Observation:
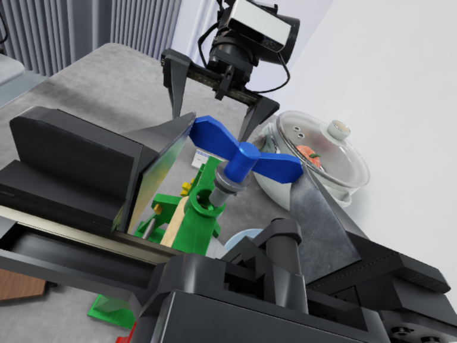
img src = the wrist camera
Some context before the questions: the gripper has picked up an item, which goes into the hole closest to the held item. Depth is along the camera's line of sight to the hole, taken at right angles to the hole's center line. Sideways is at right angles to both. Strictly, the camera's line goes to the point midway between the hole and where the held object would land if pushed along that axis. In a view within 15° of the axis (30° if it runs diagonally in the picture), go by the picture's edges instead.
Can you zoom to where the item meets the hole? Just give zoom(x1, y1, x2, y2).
zoom(170, 160, 270, 260)
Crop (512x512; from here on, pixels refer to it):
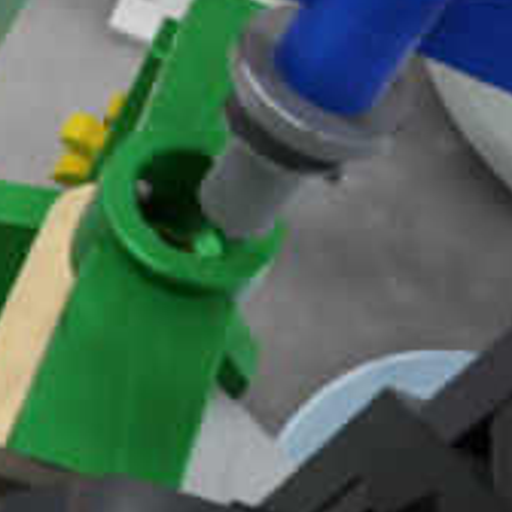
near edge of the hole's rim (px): (167, 242)
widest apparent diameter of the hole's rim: 129 px
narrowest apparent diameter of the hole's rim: 99 px
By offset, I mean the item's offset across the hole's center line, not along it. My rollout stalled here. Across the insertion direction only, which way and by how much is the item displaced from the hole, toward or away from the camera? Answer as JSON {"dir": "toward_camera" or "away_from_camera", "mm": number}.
{"dir": "toward_camera", "mm": 7.3}
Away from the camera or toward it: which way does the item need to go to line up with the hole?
away
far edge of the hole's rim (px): (223, 158)
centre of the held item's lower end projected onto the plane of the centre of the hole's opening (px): (207, 250)
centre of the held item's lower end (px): (233, 210)
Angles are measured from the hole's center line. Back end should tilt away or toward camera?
toward
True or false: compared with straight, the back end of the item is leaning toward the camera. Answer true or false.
false
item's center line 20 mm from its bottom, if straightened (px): (289, 128)
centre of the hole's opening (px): (197, 198)
